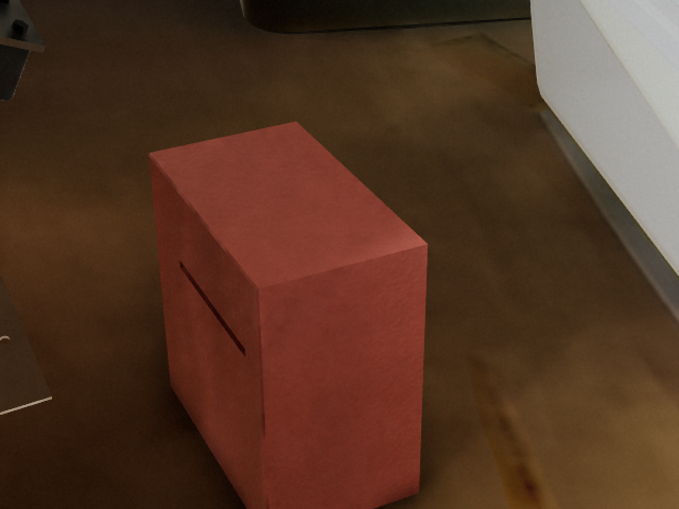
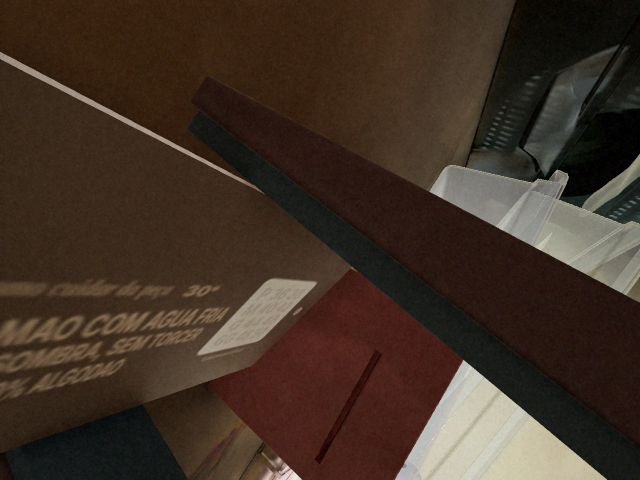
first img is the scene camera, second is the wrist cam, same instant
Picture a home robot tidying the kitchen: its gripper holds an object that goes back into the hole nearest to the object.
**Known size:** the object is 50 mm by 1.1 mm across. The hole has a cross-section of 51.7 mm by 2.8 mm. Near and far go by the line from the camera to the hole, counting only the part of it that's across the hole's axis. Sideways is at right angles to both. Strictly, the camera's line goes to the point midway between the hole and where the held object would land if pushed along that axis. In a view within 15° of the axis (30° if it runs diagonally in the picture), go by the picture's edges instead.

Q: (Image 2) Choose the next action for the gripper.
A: Turn the object 17.4 degrees anticlockwise, as seen from its rear end. Shift the object 33 mm toward the bottom of the picture and 24 mm away from the viewer. Then push it straight in.
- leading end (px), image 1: [26, 335]
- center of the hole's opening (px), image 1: [210, 306]
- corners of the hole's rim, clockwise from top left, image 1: [179, 259], [245, 349], [245, 358], [180, 267]
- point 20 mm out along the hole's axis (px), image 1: [144, 324]
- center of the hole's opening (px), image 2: [347, 407]
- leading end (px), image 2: [307, 308]
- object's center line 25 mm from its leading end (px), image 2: [255, 313]
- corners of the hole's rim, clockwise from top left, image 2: [375, 349], [381, 353], [319, 464], [314, 459]
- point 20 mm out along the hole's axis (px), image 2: [330, 426]
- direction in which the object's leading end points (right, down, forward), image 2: [0.40, 0.15, 0.90]
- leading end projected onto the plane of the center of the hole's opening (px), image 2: [353, 304]
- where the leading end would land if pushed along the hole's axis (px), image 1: [172, 296]
